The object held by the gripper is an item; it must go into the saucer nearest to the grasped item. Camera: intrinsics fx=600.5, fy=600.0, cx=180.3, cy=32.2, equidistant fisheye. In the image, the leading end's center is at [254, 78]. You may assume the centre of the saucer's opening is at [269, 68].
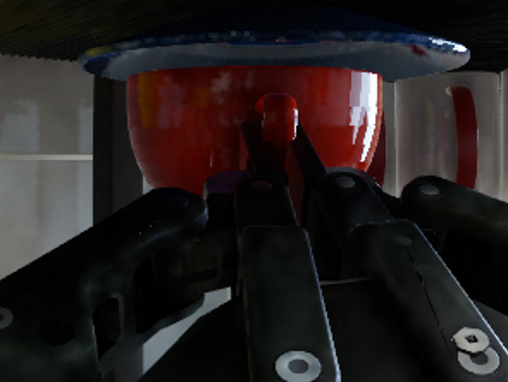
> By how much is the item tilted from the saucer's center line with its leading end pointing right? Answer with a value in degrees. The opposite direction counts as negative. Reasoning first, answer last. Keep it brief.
Leading end at [254, 78]
10 mm back along its center line: [254, 105]
If it were straight, that would be at [255, 105]
The difference has a component of 0.5 px left
At about 2.7 px/mm, that's 0.5 / 2.7 = 0.2 mm
Its back end leans asin(0.2 / 10) = 1° that way, so its leading end points right
Final answer: 1
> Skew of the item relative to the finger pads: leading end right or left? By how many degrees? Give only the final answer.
right, 1°
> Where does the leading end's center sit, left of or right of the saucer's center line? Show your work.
Leading end at [254, 78], saucer at [269, 68]
Gap along the axis ≈ 3.4 mm
Pushed straight in, it lands at [254, 69]
Its miss has a component of 14.7 px left
Scale that way ≈ 2.69 px/mm
Offset = 14.7 / 2.69 = 5.5 mm
Final answer: left
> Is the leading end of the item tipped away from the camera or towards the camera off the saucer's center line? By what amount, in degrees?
0°
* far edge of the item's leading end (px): [256, 88]
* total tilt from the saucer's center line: 1°
